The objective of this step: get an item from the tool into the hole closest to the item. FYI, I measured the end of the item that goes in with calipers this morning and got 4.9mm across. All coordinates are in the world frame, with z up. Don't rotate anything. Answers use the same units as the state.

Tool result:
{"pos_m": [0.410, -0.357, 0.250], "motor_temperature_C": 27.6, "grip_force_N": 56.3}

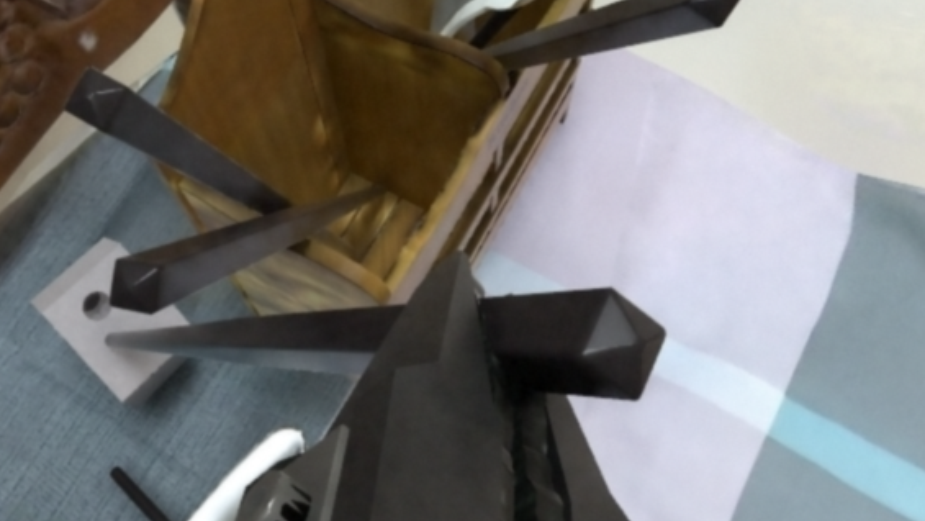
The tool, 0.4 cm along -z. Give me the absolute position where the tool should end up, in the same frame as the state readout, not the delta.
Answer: [0.410, -0.357, 0.246]
